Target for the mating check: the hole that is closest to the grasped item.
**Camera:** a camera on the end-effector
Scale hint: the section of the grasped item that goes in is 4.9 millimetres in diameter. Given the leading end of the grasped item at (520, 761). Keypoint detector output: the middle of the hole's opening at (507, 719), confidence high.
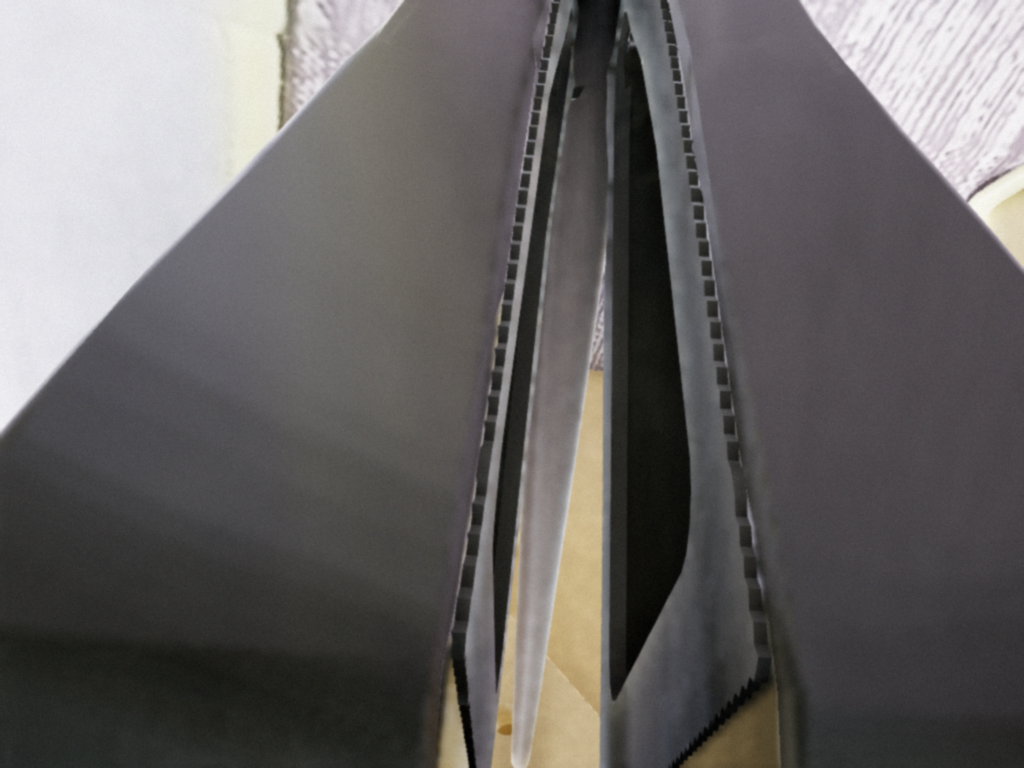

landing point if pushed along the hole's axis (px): (520, 764)
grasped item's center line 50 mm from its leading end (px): (529, 664)
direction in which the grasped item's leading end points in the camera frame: [-0.03, 0.58, 0.81]
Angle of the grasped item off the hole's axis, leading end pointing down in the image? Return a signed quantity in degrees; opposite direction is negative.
14
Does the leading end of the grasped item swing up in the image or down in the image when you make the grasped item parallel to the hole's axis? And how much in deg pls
up, 14°
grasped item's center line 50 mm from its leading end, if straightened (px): (520, 736)
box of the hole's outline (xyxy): [492, 703, 522, 735]
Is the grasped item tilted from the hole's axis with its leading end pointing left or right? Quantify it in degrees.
left, 2°
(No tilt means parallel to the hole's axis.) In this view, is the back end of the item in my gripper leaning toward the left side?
No
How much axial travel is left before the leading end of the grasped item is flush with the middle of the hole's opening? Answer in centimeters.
Can't tell exactly when looking along the axis: roughly 0.30 to 3.10 cm. A side view would settle it.
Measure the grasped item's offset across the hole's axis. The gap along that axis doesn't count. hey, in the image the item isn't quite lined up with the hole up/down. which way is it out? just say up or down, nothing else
down
